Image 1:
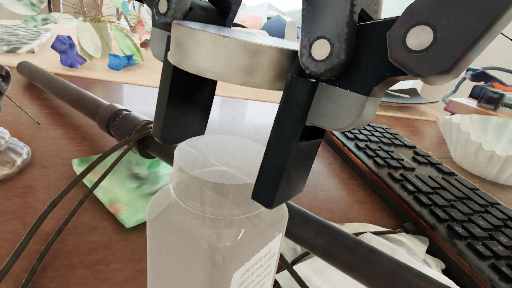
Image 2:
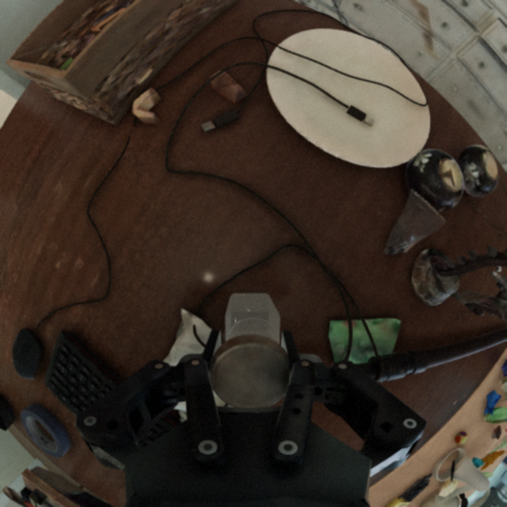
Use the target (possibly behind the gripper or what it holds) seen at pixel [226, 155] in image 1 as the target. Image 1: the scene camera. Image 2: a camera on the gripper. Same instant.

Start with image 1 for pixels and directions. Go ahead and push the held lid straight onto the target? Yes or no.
No. Tilt the held lid's tail end 2° left and 2° towards the camera, pivoting on its leading end. Then slide it straight on.
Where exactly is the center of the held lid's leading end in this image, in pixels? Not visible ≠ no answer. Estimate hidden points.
[243, 71]
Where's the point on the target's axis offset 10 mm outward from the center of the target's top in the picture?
[230, 130]
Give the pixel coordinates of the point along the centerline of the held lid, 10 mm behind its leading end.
[249, 37]
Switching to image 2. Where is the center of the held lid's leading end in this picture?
[250, 369]
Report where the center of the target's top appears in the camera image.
[253, 349]
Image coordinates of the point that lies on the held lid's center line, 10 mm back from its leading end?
[250, 379]
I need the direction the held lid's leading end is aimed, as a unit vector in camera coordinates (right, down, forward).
[-0.01, -0.07, 1.00]
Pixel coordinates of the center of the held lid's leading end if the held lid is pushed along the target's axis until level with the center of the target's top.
[250, 349]
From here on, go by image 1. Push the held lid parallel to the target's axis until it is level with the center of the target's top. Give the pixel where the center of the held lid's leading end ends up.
[231, 157]
